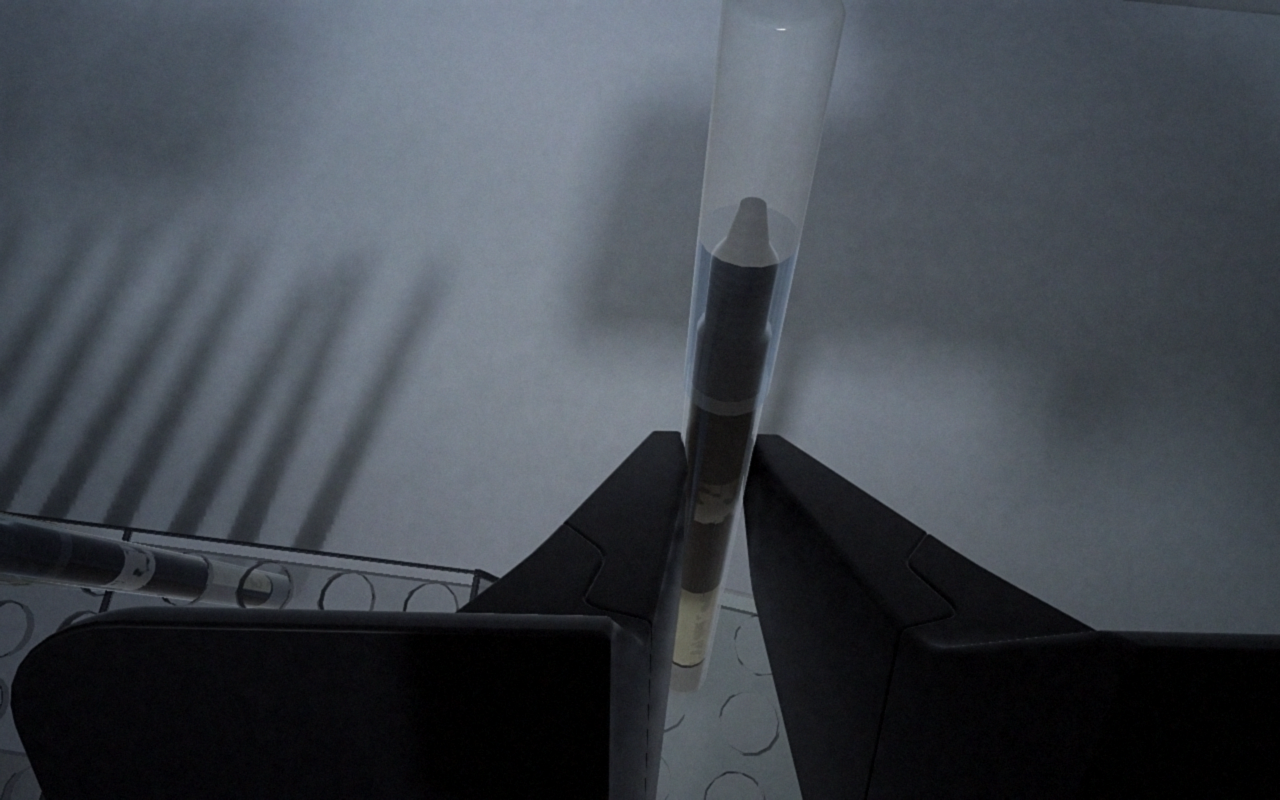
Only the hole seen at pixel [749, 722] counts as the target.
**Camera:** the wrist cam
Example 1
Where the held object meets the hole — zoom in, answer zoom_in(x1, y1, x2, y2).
zoom_in(580, 530, 850, 800)
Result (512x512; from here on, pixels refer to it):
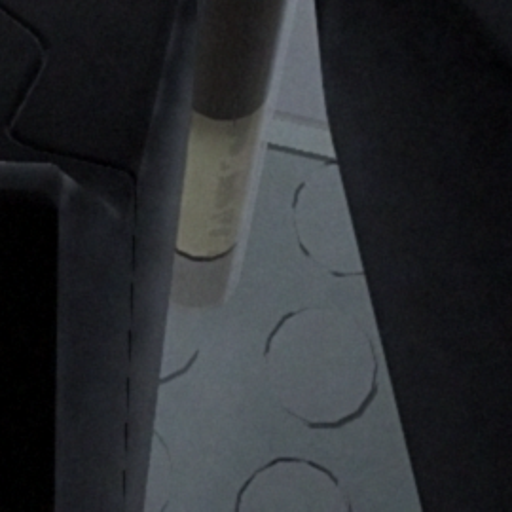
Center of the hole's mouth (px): x=321, y=365
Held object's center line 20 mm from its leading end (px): x=207, y=185
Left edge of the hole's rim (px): x=265, y=365
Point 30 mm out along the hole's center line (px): x=340, y=389
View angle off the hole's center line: 5°
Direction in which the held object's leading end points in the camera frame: [-0.02, 0.66, 0.75]
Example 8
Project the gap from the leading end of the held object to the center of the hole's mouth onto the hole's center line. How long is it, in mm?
Unclear when looking along the axis: about 0 to 18 mm. A side view would help.
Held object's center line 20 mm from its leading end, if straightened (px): x=189, y=271
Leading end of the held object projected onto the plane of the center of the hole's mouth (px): x=195, y=268
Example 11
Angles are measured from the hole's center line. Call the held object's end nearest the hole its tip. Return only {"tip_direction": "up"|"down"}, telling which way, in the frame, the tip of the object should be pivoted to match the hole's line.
{"tip_direction": "up"}
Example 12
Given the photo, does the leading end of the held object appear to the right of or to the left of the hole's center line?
Left
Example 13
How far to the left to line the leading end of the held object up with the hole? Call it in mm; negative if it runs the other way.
-13.2
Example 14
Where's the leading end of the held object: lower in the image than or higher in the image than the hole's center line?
Higher
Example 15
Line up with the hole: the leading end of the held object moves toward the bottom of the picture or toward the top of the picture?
Down
